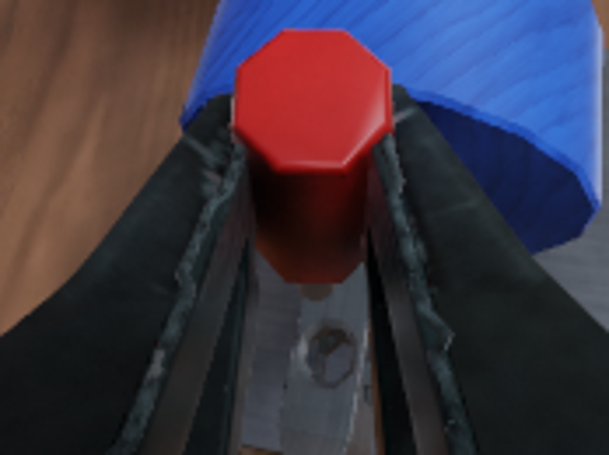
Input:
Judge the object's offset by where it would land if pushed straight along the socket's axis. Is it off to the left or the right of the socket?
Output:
right

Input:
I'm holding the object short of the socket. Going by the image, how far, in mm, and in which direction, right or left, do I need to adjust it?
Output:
1.7 mm, left

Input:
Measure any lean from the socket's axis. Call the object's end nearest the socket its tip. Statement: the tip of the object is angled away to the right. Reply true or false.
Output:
false

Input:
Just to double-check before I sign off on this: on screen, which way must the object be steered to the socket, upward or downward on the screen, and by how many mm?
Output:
Downward, 4.6 mm
